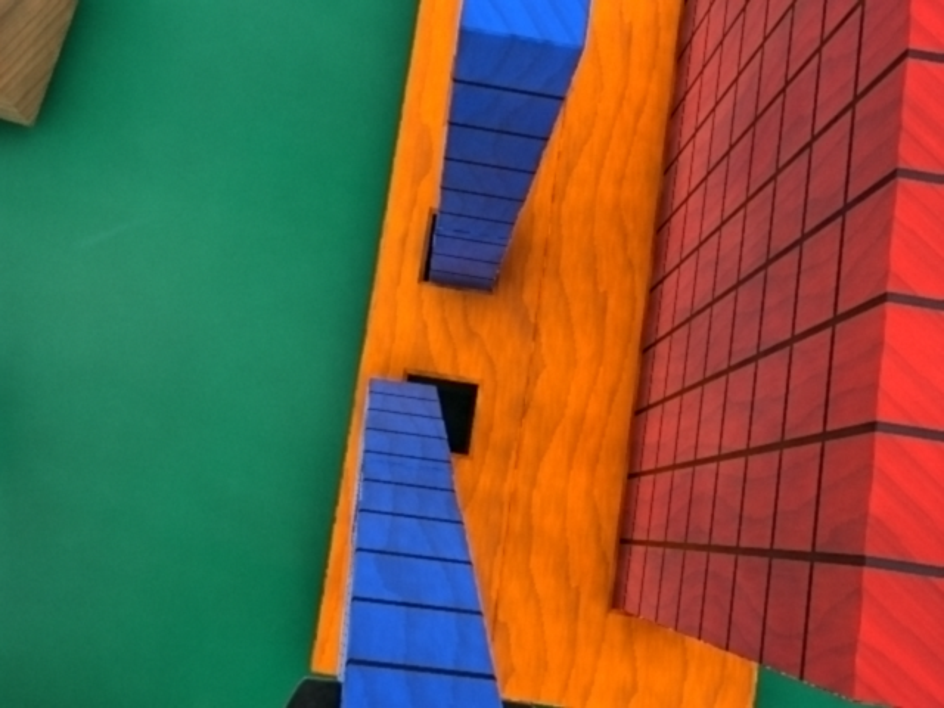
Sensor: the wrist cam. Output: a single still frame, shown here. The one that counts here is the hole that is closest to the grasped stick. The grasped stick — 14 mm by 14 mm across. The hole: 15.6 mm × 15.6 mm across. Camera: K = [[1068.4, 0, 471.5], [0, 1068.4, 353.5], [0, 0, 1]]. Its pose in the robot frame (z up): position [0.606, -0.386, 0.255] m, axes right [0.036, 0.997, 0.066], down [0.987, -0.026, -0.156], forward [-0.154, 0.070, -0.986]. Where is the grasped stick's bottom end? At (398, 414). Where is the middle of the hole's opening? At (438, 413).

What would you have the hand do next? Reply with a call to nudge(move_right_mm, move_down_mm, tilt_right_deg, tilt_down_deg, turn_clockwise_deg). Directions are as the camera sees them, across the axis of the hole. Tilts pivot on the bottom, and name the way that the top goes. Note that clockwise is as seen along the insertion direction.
nudge(8.5, -0.5, -1, -20, 1)
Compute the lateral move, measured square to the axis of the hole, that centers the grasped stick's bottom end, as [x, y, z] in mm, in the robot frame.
[-0.2, 8.5, 0.0]
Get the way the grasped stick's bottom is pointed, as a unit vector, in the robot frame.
[-0.34, 0.00, -0.94]
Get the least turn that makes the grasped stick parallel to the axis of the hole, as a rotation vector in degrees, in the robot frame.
[0, -20, 0]
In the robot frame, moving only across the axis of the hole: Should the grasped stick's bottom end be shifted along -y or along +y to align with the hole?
+y
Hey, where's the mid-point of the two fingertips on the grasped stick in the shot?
(415, 699)
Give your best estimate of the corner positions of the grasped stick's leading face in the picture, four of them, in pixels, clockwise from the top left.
(369, 376), (436, 386), (426, 450), (360, 441)
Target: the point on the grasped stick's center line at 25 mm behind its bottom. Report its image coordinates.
(399, 446)
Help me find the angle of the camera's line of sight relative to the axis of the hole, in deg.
6
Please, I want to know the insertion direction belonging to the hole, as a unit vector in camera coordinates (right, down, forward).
[-0.07, 0.16, 0.99]
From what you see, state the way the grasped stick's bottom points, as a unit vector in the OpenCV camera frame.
[-0.08, -0.18, 0.98]
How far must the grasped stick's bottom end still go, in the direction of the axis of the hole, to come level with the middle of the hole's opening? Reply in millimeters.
Can't tell exactly from nearly end-on: roughly 0 to 11 mm. A side view would settle it.
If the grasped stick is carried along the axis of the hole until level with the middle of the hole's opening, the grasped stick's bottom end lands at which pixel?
(398, 416)
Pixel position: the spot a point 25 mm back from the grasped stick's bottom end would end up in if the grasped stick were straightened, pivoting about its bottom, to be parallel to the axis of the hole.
(397, 400)
